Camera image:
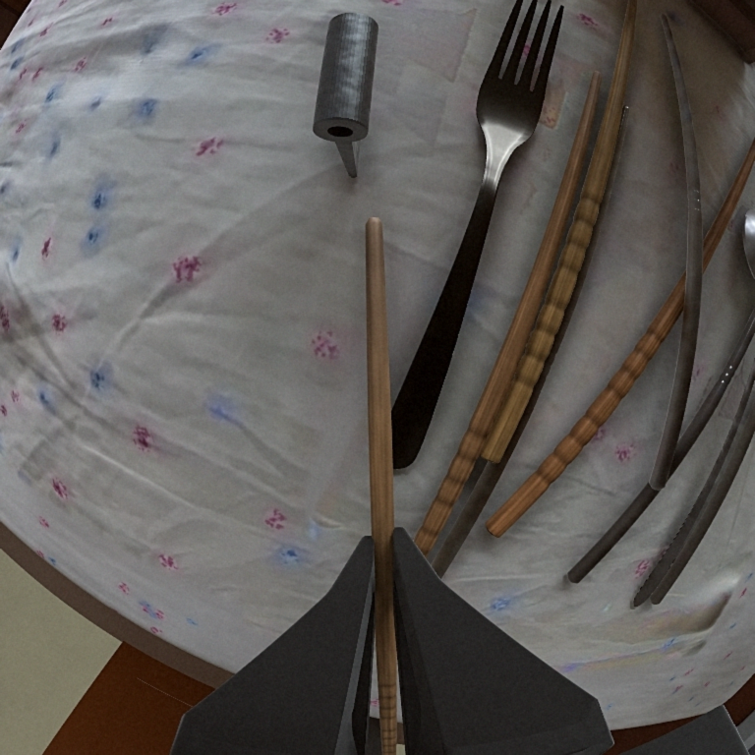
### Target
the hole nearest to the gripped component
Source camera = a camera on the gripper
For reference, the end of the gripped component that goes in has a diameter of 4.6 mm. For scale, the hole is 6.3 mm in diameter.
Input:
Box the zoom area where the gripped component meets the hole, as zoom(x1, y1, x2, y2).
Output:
zoom(230, 20, 550, 340)
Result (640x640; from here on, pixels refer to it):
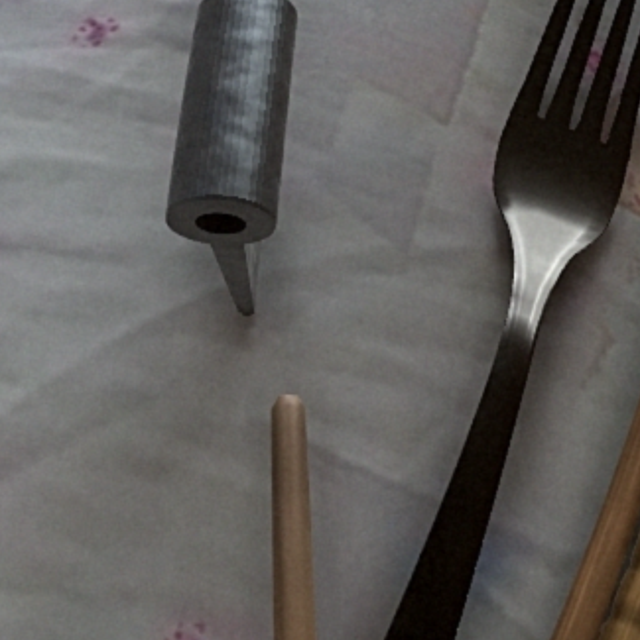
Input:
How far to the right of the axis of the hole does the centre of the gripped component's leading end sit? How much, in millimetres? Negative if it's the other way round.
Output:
9.7
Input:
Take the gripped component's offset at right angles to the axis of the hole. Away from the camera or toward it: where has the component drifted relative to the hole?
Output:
Toward it
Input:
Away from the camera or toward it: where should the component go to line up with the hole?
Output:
Away from it
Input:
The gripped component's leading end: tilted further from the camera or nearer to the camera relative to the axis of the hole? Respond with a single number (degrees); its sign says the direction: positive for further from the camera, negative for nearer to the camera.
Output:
-0.7
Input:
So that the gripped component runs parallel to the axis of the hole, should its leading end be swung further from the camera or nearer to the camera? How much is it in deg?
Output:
further, 0.7°
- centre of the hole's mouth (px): (220, 223)
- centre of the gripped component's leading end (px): (287, 396)
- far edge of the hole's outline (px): (220, 234)
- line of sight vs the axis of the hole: 64.2°
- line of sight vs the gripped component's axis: 77.7°
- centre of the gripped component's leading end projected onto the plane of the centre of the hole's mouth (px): (301, 218)
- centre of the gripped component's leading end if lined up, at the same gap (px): (203, 397)
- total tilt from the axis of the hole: 6.0°
